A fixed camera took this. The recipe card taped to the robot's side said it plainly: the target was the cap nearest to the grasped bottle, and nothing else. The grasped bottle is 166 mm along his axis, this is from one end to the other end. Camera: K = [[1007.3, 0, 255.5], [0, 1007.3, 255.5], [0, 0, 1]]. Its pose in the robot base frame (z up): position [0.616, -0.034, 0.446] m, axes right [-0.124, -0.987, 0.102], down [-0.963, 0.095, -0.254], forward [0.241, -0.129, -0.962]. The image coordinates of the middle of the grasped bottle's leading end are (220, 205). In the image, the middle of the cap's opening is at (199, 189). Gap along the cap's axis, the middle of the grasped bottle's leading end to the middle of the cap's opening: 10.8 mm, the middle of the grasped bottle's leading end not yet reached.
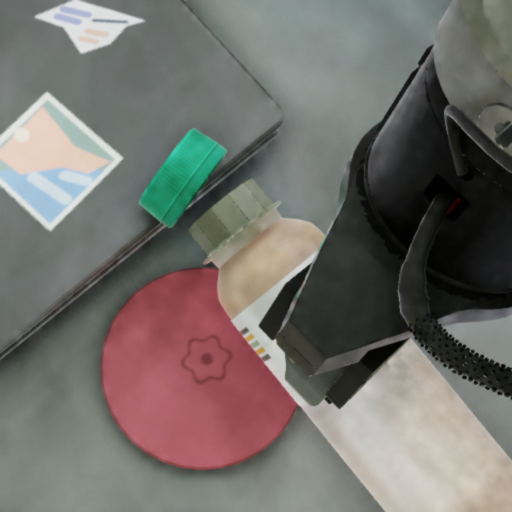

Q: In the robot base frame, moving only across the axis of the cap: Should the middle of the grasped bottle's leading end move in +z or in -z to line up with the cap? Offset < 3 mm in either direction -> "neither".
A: -z
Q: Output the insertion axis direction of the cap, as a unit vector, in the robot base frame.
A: [0.65, 0.75, 0.13]
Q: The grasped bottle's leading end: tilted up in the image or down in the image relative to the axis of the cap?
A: Up
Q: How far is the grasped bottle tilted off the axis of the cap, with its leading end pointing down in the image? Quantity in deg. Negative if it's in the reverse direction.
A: -14.5
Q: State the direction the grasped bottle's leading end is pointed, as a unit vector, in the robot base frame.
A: [0.83, 0.55, 0.11]
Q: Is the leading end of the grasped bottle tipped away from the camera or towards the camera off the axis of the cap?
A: Away
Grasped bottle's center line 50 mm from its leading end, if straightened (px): (317, 276)
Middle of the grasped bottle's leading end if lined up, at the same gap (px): (220, 205)
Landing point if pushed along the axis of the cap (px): (199, 189)
